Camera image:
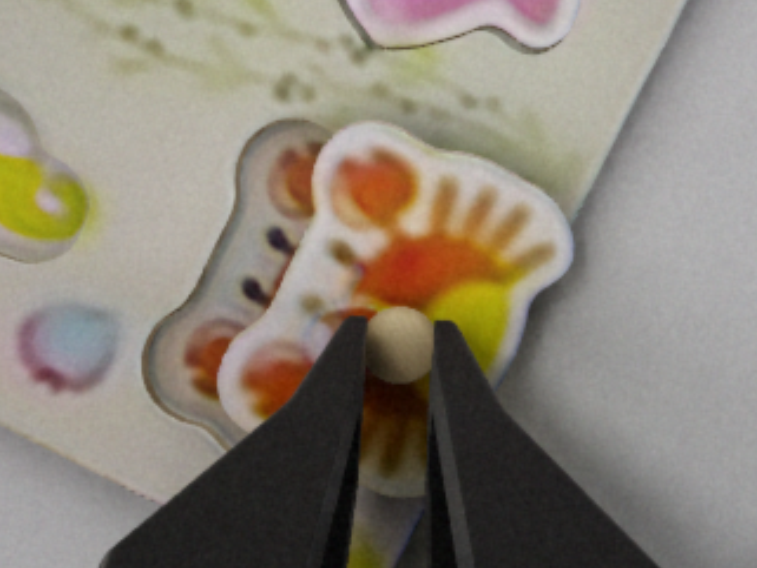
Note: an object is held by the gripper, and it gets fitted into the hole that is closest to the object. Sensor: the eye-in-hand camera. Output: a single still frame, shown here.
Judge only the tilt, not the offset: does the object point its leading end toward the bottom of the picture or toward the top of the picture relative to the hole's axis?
up

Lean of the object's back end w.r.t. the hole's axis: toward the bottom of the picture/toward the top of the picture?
down

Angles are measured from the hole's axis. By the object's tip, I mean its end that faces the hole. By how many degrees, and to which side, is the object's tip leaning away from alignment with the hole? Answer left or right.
7 degrees, left

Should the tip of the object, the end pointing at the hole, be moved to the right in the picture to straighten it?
Yes

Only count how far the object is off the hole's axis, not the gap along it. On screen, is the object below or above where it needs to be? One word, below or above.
below

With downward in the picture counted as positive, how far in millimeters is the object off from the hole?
+0.6 mm

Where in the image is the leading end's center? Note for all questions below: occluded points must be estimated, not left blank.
[392, 311]

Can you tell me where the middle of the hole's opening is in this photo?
[305, 304]

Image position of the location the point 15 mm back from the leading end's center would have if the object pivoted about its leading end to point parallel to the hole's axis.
[379, 317]

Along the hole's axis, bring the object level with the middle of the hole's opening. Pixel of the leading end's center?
[399, 308]
